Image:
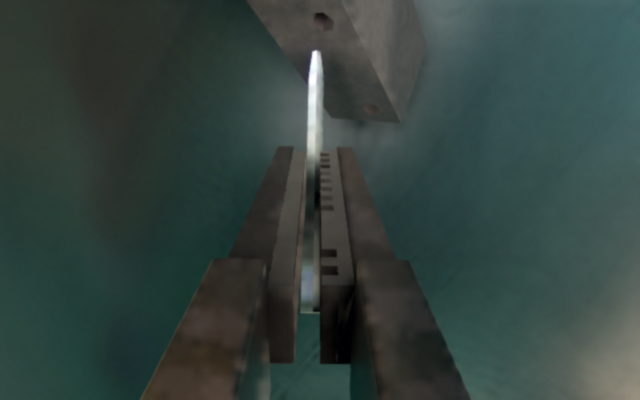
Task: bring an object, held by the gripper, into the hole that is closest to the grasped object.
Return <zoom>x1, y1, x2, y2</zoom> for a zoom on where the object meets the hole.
<zoom>220, 0, 420, 200</zoom>
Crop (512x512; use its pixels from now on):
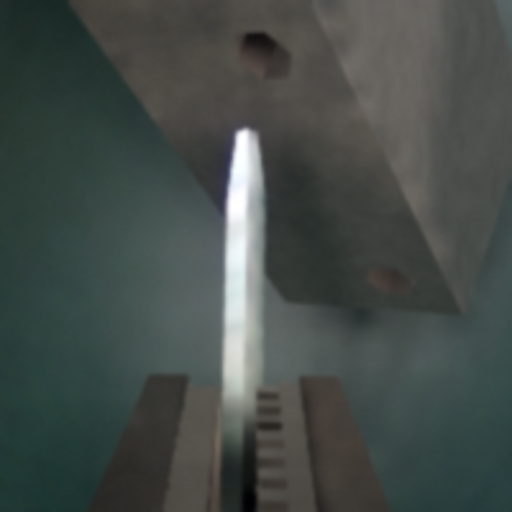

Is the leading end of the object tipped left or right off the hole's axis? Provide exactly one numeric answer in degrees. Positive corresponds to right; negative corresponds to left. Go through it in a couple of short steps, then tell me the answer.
Leading end at [246, 136]
30 mm back along its center line: [242, 400]
If it were straight, that would be at [143, 387]
The difference has a component of 95.3 px right
At about 10.4 px/mm, that's 95.3 / 10.4 = 9.2 mm
Its back end leans asin(9.2 / 30) = 18° that way, so its leading end points left
So: -18

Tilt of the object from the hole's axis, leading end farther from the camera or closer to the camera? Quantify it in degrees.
farther, 6°

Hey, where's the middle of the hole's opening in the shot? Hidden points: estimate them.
[263, 56]

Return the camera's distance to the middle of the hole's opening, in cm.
12.4 cm

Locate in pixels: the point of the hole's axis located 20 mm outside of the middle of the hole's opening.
[198, 212]

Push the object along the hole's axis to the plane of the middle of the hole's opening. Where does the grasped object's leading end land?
[277, 62]
